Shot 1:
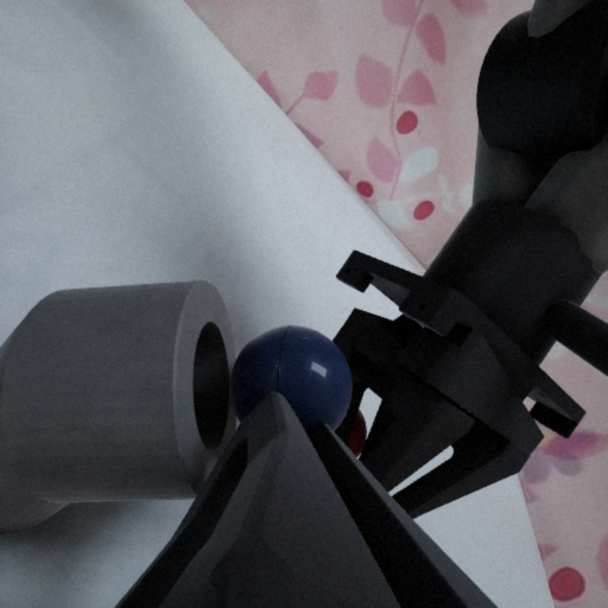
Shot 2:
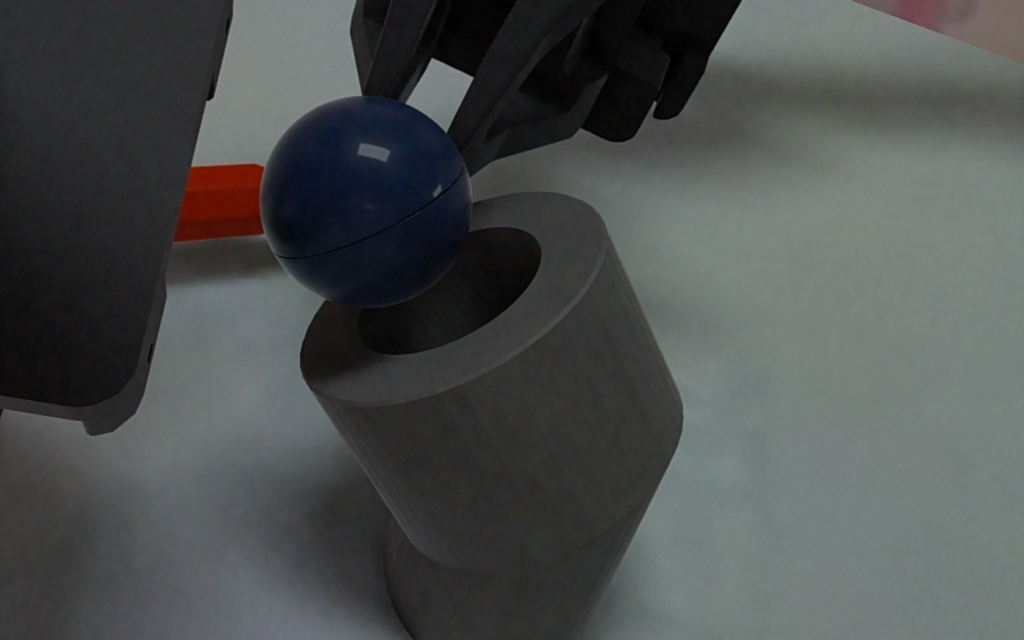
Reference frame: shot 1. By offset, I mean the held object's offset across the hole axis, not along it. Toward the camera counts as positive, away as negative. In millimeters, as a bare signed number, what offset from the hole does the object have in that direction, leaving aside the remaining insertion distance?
-6.3
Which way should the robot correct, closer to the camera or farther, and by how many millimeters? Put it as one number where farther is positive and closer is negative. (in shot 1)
-6.3 mm
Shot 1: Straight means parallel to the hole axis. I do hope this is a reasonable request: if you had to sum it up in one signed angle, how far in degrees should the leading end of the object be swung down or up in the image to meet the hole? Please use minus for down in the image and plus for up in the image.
-4.6°
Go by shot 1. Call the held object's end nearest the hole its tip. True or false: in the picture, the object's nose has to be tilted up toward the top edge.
False
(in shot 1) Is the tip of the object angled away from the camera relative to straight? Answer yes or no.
yes
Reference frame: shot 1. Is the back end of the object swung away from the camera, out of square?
No
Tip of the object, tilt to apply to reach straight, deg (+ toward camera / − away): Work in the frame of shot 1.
4.9°
